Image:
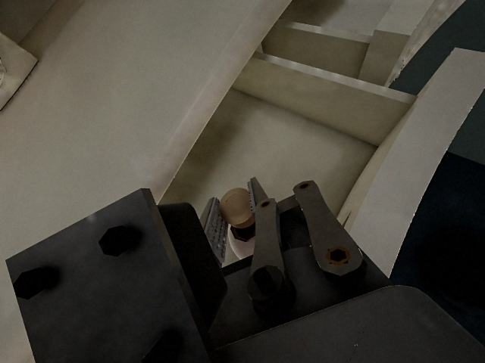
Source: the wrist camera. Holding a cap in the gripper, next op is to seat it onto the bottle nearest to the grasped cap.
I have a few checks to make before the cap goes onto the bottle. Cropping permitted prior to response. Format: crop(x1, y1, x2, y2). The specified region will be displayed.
crop(190, 160, 290, 260)
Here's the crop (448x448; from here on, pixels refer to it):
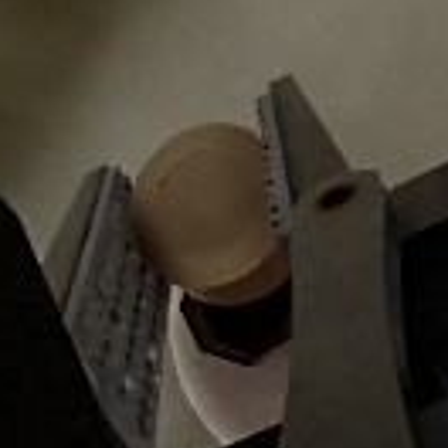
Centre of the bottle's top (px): (238, 299)
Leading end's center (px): (234, 225)
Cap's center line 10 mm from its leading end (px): (215, 209)
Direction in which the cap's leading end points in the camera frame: [0.33, 0.41, 0.85]
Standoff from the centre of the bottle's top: 7.7 mm
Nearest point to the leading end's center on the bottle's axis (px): (226, 296)
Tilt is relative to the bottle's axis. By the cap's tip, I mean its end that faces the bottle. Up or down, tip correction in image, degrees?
Up 6°
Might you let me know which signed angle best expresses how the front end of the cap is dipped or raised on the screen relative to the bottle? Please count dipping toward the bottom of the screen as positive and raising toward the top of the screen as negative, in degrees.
+6°
